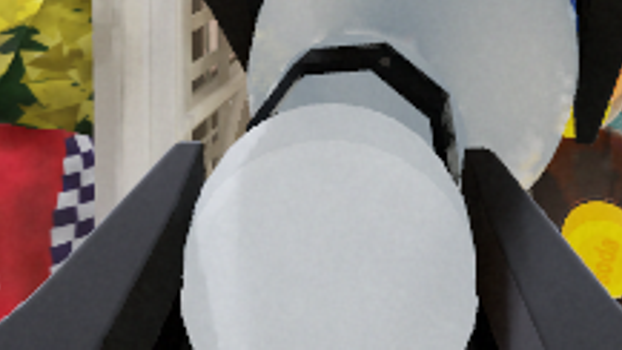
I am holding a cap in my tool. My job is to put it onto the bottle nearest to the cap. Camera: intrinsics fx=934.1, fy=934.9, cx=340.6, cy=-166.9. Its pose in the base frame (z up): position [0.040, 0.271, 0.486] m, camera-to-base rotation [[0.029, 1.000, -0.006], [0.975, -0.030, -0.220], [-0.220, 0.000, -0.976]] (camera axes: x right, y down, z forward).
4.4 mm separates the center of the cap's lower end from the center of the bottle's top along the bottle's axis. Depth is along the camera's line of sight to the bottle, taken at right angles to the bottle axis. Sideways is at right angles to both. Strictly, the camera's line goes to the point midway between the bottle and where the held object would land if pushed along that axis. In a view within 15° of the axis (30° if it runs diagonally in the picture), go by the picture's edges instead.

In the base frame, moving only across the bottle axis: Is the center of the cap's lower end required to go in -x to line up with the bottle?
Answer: Yes
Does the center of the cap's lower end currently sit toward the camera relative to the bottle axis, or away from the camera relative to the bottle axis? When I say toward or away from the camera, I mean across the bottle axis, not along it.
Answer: Away
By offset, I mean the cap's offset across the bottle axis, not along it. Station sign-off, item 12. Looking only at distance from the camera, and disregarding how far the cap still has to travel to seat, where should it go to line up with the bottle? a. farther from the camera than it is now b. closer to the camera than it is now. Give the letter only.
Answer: b
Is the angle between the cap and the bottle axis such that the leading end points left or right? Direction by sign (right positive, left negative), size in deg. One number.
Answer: -11.7
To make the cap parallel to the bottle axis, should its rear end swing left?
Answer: Yes
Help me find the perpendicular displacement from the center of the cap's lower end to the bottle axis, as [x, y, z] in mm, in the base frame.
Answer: [-6.6, 1.1, 0.0]
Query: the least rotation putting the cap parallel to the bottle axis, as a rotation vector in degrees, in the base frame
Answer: [12, -3, 0]
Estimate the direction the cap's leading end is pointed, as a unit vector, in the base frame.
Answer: [-0.04, -0.21, -0.98]
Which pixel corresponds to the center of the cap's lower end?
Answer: (331, 235)
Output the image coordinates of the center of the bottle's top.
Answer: (347, 162)
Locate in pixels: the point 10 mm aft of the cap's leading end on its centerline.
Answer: (329, 283)
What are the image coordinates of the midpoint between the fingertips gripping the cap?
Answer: (332, 187)
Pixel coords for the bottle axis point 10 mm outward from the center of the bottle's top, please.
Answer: (326, 195)
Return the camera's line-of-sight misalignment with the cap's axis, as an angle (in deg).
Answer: 25.5°
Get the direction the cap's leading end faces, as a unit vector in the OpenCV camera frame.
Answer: [0.01, -0.04, 1.00]
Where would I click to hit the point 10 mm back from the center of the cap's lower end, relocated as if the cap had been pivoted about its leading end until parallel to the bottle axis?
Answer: (307, 278)
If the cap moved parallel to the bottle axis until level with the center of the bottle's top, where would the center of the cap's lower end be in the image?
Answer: (339, 219)
